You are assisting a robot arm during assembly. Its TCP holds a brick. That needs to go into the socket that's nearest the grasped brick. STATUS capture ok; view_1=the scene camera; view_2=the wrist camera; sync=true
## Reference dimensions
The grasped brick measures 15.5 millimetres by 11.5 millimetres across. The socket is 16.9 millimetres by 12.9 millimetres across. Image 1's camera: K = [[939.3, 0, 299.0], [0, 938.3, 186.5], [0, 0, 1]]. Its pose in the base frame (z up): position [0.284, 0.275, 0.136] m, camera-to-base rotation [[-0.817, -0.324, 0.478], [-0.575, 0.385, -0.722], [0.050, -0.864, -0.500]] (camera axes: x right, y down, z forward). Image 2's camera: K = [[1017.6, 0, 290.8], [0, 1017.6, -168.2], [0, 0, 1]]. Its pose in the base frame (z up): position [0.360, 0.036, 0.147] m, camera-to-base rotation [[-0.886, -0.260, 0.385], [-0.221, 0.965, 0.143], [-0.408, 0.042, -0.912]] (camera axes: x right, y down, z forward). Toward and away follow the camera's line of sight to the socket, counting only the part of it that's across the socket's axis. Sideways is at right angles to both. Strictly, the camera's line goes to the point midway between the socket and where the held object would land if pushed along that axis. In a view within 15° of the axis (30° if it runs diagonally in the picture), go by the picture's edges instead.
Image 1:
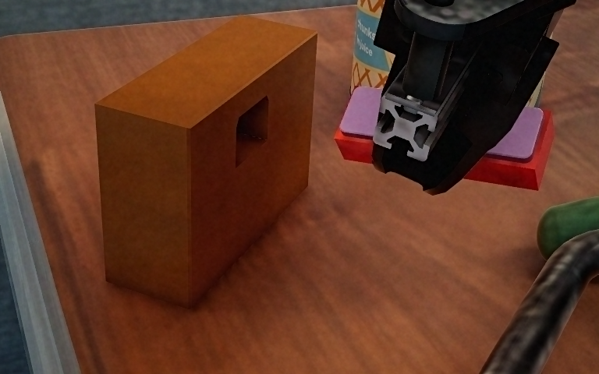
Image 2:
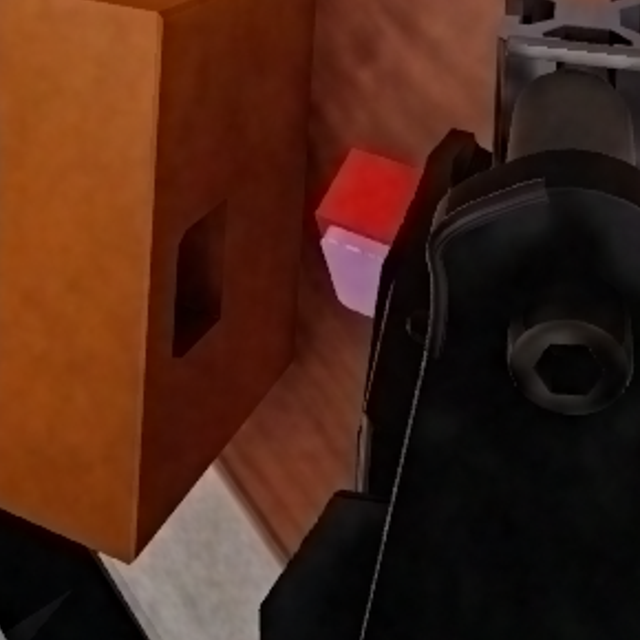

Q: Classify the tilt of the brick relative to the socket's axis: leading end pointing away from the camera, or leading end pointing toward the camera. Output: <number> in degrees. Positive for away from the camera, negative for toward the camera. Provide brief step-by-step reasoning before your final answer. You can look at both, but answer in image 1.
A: If it were straight, the brick would be seen about 72° from end-on
It's seen about 67° from end-on
Its back end leans 72 - 67 = 5° toward the camera, so its leading end points away from the camera
Answer: 5
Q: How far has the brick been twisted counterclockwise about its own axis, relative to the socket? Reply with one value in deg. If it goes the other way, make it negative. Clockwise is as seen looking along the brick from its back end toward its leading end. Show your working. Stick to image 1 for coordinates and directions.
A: Across its leading end, its midline runs from [337, 146] to [358, 95]
Matched to the socket, that would run from [334, 132] to [361, 109]
So it's rolled about 33° counterclockwise
Answer: 33
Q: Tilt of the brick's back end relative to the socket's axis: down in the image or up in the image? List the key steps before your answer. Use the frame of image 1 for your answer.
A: Leading end at [348, 120]
30 mm back along its center line: [467, 137]
If it were straight, that would be at [467, 149]
The difference has a component of 11.5 px up in the image
At about 4.34 px/mm, that's 11.5 / 4.34 = 2.6 mm
Its back end leans asin(2.6 / 30) = 5° that way, so its leading end points down in the image
Answer: up
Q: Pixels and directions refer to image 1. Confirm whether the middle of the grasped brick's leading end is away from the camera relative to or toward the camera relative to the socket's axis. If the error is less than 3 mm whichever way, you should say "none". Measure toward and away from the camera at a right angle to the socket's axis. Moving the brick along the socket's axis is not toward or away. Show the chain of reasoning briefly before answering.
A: Image 1: leading end at [348, 120], socket at [252, 130]
Image 2: leading end at [342, 227], socket at [200, 279]
Let g be the gap along the axis, d the offset away from image 1's camera, and s the offset downward in image 1
s ≈ -7.9 mm
In image 1 it looks 21.9 mm out along the axis: 0.92 g + 0.4 d + 0.01 s = 21.9
In image 2 it looks -9.8 mm across the axis (down is positive): -1.0 d - 0.05 s = -9.8
Solving: g = 19.5 mm, d = 10.2 mm
Answer: away
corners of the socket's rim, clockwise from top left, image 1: [236, 119], [269, 93], [267, 140], [235, 168]
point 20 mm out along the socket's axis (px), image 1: [328, 149]
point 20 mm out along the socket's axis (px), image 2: [345, 322]
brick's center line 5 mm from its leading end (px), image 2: [379, 240]
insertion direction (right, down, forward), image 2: [-0.91, -0.08, 0.40]
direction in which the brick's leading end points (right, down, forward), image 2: [-0.85, -0.12, 0.51]
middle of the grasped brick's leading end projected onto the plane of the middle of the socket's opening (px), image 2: [197, 189]
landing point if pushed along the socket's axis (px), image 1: [276, 102]
